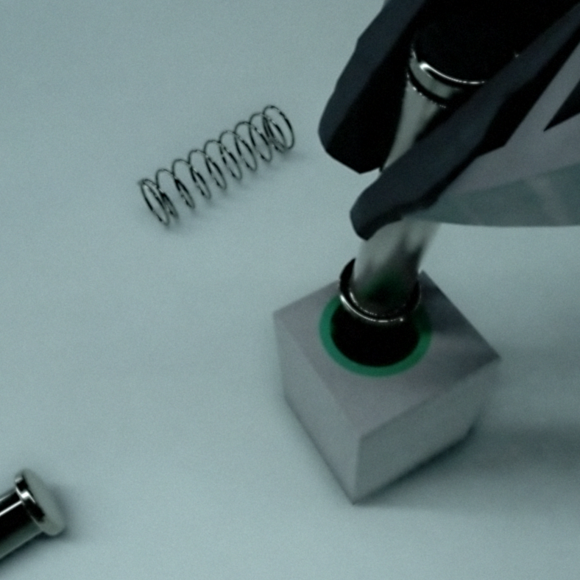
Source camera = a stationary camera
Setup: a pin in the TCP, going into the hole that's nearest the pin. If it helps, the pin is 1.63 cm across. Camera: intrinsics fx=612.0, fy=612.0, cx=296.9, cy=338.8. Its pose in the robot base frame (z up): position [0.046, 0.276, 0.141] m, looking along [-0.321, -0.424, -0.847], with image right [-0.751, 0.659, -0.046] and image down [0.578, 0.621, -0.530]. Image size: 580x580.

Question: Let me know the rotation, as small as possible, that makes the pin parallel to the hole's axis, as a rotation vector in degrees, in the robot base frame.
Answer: [10, -2, 0]
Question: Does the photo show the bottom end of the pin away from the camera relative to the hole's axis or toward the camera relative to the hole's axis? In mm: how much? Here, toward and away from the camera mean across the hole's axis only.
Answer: away, 7 mm
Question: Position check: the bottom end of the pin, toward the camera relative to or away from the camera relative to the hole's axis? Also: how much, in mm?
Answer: away, 7 mm
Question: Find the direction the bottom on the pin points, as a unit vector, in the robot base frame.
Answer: [-0.03, -0.17, -0.98]
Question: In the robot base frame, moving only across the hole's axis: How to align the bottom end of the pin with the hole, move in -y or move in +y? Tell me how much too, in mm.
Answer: +y, 4 mm
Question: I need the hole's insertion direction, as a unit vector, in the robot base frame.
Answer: [0.00, 0.00, -1.00]
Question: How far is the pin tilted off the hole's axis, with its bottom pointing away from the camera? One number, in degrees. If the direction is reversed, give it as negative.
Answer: 8
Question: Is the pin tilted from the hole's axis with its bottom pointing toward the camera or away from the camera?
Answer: away
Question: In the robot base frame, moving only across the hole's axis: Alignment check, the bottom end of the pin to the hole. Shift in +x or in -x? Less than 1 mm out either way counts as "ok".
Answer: +x
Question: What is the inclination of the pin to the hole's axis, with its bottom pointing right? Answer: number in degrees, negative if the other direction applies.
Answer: -7
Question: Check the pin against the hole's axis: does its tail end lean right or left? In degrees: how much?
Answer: right, 7°
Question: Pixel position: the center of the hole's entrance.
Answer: (375, 327)
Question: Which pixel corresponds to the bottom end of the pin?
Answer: (377, 293)
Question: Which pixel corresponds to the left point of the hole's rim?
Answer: (330, 322)
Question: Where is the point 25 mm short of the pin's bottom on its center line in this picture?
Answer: (403, 220)
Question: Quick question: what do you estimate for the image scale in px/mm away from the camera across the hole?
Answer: 4.3
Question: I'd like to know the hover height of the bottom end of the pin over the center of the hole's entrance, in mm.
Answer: 3 mm
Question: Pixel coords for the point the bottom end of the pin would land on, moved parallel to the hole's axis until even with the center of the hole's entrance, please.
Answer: (376, 300)
